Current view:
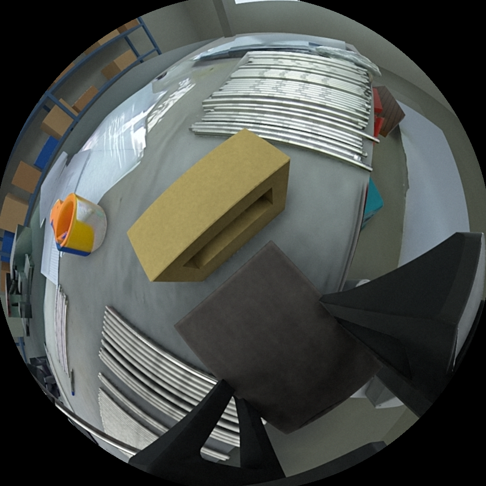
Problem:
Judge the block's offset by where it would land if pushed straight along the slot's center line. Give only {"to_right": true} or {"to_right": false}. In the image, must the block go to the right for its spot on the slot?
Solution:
{"to_right": true}

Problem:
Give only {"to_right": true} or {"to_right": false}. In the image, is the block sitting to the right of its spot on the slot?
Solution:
{"to_right": false}

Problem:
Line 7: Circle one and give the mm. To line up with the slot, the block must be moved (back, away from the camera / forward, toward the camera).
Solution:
Back, away from the camera, 7.1 mm

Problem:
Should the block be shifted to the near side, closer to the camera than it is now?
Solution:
No
